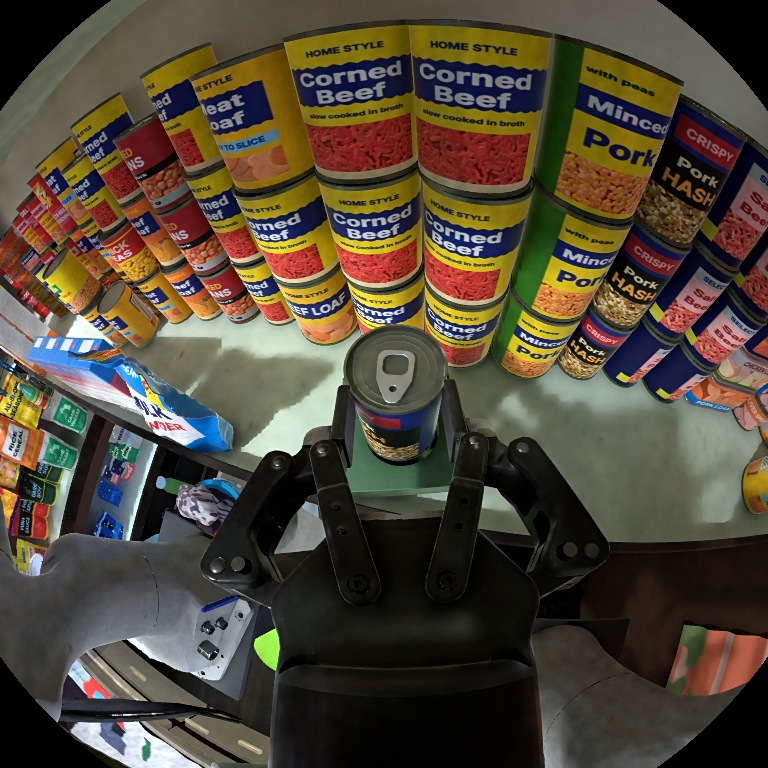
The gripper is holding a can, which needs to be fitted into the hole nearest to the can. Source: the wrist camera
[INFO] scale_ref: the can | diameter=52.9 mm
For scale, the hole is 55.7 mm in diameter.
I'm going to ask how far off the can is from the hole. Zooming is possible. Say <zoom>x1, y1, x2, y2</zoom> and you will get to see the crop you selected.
<zoom>300, 340, 480, 520</zoom>
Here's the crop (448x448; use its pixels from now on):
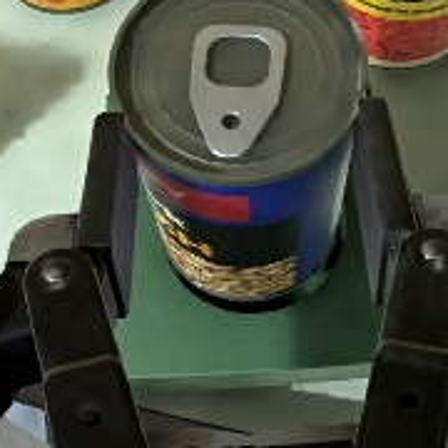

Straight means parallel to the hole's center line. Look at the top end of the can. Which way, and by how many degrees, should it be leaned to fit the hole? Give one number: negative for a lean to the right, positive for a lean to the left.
+4°

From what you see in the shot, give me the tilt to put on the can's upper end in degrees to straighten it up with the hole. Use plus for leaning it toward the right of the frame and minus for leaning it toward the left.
-4°
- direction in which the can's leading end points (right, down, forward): [0.07, 0.49, 0.87]

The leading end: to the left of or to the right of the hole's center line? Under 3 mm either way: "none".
none

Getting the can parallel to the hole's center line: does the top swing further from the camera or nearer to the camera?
nearer
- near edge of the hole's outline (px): (273,311)
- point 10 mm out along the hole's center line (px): (250,212)
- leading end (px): (248,214)
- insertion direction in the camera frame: [0.12, 0.43, 0.89]
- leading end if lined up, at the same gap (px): (250,214)
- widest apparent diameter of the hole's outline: 186 px
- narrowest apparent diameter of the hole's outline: 175 px
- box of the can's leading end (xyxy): [158, 134, 339, 302]
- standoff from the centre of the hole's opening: 7.3 mm
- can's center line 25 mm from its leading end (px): (246,179)
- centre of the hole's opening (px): (252,222)
